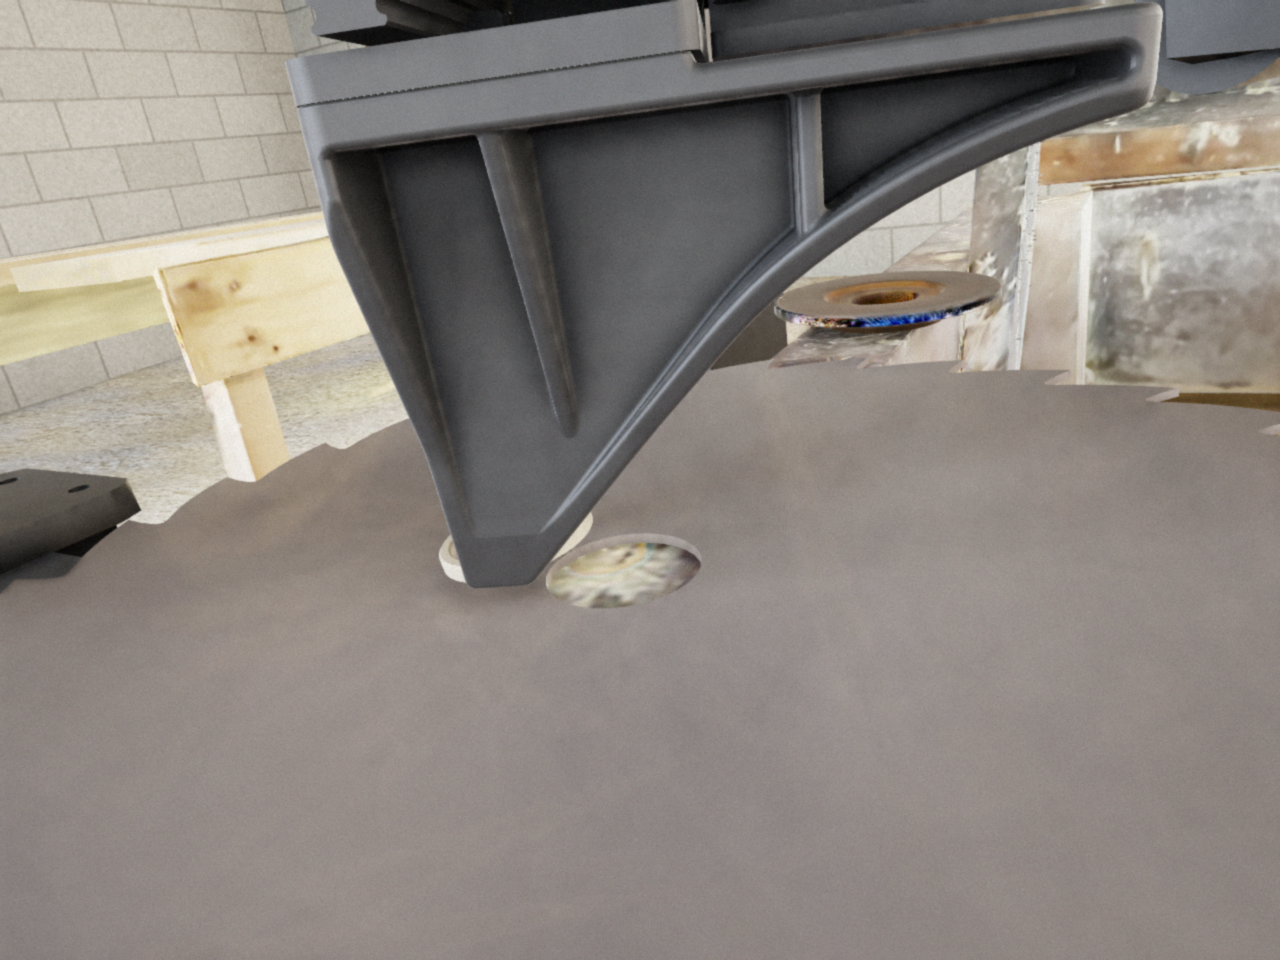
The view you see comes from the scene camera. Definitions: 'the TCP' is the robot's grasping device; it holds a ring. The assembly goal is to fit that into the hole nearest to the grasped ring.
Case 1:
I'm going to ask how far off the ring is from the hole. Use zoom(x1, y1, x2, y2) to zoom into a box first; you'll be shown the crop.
zoom(170, 410, 720, 960)
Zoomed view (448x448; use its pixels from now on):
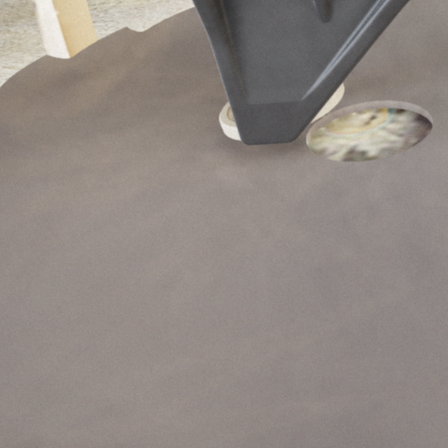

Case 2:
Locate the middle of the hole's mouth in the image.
(369, 128)

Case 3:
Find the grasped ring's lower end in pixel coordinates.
(284, 107)

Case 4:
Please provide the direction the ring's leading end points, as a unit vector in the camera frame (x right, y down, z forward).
[0.28, 0.89, 0.35]

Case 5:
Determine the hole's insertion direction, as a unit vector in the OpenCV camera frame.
[0.14, 0.92, 0.36]

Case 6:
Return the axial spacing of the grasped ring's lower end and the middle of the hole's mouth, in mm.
7.1 mm

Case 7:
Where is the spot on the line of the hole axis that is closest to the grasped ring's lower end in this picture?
(364, 102)

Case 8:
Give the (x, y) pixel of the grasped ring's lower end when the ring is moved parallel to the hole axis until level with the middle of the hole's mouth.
(289, 133)

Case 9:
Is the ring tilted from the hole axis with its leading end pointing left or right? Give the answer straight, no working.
right

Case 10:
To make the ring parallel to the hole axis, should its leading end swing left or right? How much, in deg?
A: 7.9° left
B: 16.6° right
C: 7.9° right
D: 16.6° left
A

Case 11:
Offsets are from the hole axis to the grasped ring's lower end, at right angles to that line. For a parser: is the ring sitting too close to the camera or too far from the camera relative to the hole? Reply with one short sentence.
It is too far from the camera.

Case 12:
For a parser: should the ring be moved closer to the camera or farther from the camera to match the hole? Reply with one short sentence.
It should be moved closer to the camera.

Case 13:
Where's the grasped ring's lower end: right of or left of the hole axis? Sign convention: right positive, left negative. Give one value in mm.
-19.0

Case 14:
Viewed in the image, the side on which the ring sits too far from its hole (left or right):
Left

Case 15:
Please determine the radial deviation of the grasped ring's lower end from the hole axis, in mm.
19.9 mm
